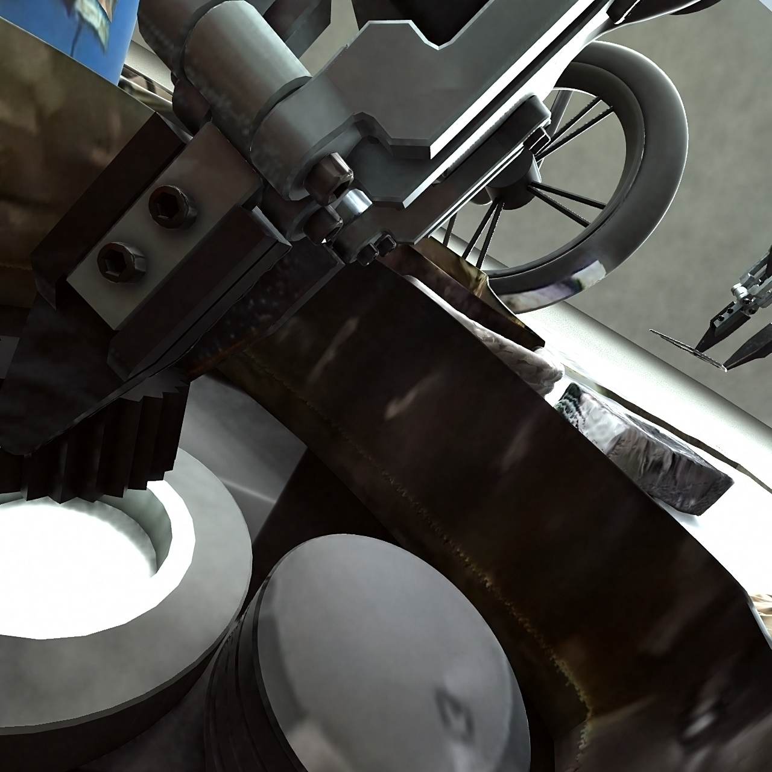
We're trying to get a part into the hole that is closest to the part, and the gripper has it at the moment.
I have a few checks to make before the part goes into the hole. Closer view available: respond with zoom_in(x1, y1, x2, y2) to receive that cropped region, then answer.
zoom_in(0, 350, 340, 690)
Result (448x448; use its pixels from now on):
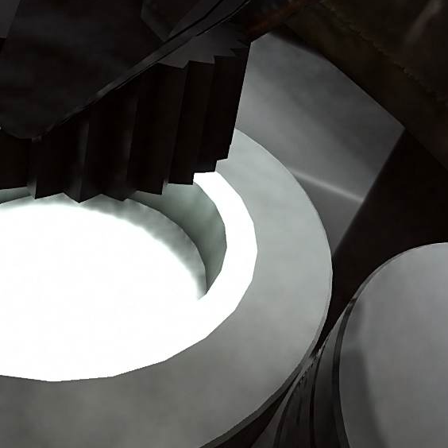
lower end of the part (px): (101, 135)
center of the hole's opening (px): (95, 231)
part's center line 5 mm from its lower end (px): (105, 108)
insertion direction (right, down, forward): [-0.49, 0.80, 0.35]
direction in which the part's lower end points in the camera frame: [-0.28, 0.92, 0.25]
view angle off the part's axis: 62°
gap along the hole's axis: 17.5 mm
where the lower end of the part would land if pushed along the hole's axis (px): (74, 211)

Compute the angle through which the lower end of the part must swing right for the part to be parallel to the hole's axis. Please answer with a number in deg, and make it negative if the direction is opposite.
-9

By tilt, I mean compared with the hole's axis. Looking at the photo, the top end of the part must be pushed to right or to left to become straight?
right

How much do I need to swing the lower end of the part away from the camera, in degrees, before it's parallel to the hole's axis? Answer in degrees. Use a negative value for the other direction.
11

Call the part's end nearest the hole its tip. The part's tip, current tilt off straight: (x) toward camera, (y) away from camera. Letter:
x

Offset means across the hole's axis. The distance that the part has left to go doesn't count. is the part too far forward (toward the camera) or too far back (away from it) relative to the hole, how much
too far back, 3.7 mm

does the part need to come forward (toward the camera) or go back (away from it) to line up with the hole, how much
forward, 3.7 mm
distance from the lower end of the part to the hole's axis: 5.5 mm
